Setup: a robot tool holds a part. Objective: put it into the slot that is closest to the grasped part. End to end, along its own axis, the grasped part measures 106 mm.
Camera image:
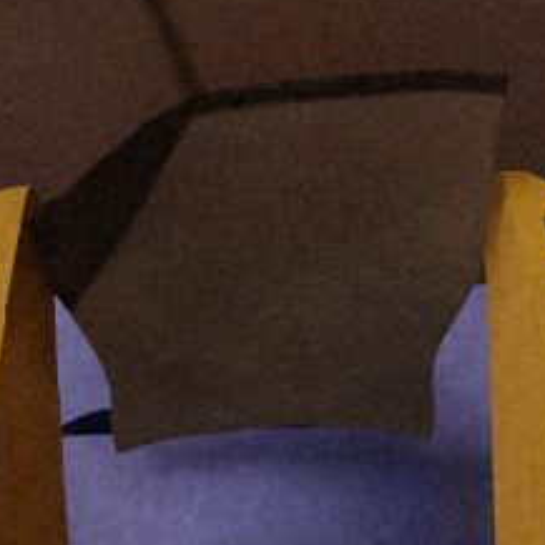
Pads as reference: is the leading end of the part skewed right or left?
Left

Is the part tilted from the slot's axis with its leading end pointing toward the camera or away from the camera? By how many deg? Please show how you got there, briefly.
Leading end at (273, 435)
50 mm back along its center line: (277, 315)
If it were straight, that would be at (281, 314)
The difference has a component of 1.1 px toward the camera
At about 6.29 px/mm, that's 1.1 / 6.29 = 0.2 mm
Its rear end leans asin(0.2 / 50) = 0° that way
=> 0°

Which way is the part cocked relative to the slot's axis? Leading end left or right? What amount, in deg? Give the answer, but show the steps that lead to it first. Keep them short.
Leading end at (273, 435)
50 mm back along its center line: (277, 315)
If it were straight, that would be at (281, 314)
The difference has a component of 4.3 px left
At about 6.88 px/mm, that's 4.3 / 6.88 = 0.6 mm
Its rear end leans asin(0.6 / 50) = 1° that way, so its leading end points right
=> Right, 1°

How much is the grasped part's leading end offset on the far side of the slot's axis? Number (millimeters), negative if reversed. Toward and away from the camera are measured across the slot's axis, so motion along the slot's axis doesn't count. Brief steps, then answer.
Leading end at (273, 435), slot at (219, 413)
Gap along the axis ≈ 5.5 mm
Pushed straight in, it lands at (273, 446)
Its miss has a component of 32.6 px toward the camera
Scale that way ≈ 5.18 px/mm
Offset = 32.6 / 5.18 = 6.3 mm
=> -6.3
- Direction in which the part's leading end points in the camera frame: [-0.03, 0.57, 0.82]
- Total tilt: 1°
